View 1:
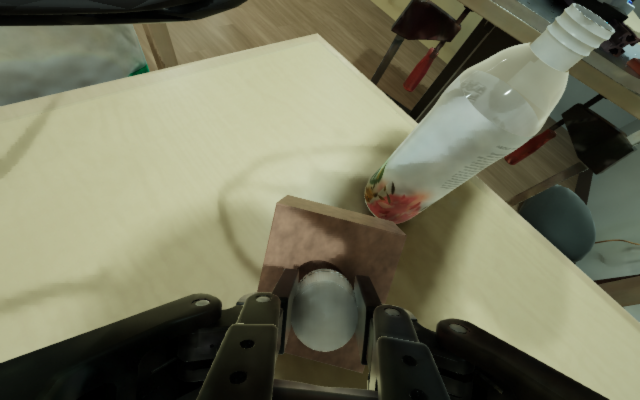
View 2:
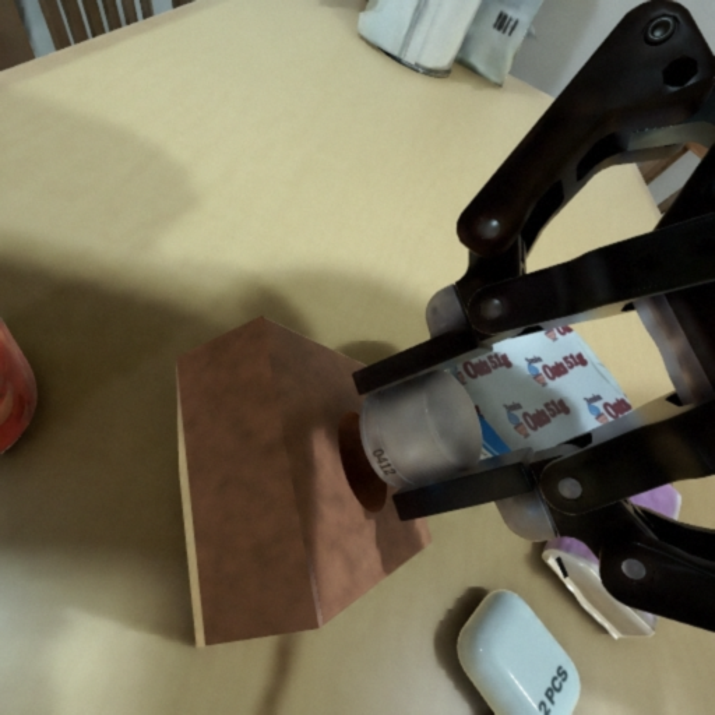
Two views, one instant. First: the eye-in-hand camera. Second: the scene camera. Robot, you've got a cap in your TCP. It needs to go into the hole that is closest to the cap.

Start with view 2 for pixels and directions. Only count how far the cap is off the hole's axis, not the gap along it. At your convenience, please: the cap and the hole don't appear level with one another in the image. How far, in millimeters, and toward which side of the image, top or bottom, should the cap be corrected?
Toward the bottom, 4 mm
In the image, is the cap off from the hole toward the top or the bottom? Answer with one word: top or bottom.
top
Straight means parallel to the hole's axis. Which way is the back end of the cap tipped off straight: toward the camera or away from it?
The back end is tipped toward the camera.
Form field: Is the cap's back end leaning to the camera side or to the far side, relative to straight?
The back end leans 16.7° to the camera side.
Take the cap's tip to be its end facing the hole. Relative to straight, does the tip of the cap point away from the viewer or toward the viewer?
away
